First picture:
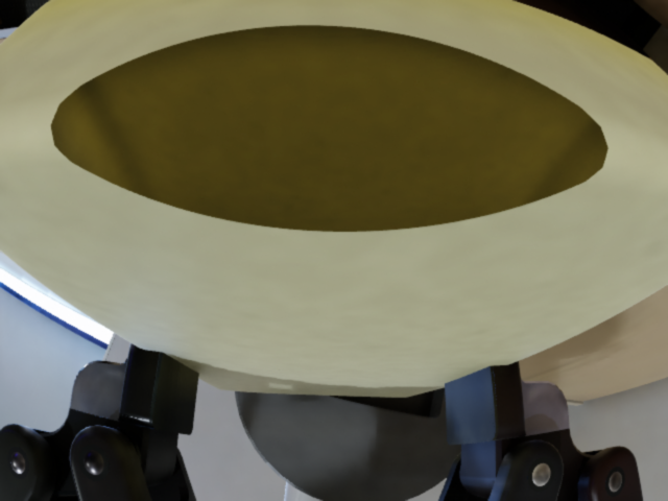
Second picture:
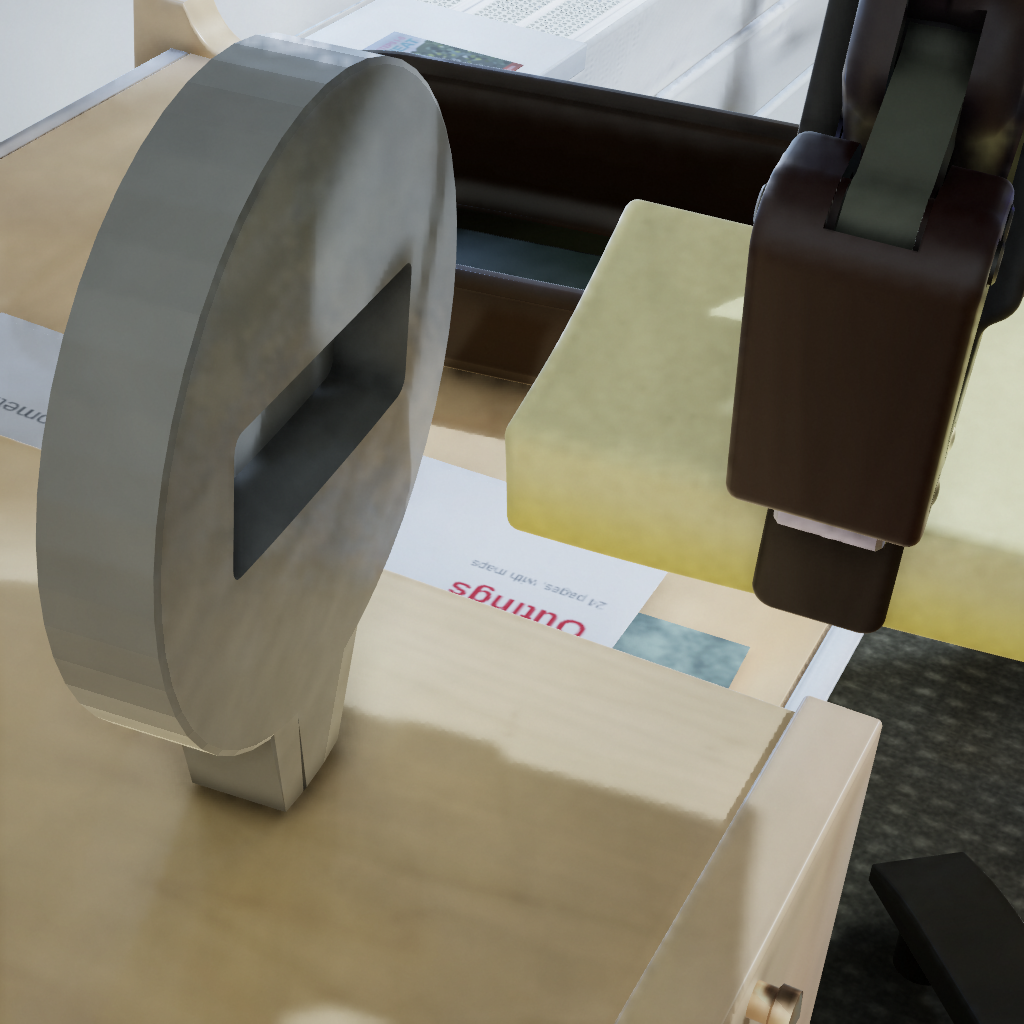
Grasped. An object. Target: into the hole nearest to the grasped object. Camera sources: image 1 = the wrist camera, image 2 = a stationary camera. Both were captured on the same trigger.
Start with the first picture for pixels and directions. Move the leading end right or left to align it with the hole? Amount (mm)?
Right, 26 mm
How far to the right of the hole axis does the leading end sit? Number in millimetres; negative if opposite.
-26
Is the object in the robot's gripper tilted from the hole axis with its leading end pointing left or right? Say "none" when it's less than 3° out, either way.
none
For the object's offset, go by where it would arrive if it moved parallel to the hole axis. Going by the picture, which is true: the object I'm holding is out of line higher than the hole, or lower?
lower
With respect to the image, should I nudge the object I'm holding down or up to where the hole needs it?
up
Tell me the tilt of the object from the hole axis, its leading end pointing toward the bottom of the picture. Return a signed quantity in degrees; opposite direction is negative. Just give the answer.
-1
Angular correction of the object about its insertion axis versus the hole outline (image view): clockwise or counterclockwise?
clockwise
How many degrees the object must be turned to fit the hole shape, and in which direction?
13° clockwise
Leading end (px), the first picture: (314, 363)
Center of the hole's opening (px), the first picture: (370, 374)
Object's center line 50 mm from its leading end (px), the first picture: (320, 322)
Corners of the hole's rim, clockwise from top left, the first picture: (301, 325), (448, 361), (439, 419), (284, 383)
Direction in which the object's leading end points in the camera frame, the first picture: [-0.08, 0.48, 0.87]
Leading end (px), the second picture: (566, 355)
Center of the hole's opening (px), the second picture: (328, 413)
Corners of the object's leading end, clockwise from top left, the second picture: (627, 193), (624, 293), (500, 528), (497, 427)
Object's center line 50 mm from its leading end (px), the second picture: (847, 420)
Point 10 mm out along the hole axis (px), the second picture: (382, 427)
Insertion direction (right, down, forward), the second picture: [-0.94, -0.25, 0.25]
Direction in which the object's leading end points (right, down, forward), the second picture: [-0.94, -0.24, 0.26]
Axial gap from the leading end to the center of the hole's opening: 34 mm
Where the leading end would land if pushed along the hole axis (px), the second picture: (387, 311)
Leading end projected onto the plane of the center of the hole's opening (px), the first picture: (312, 378)
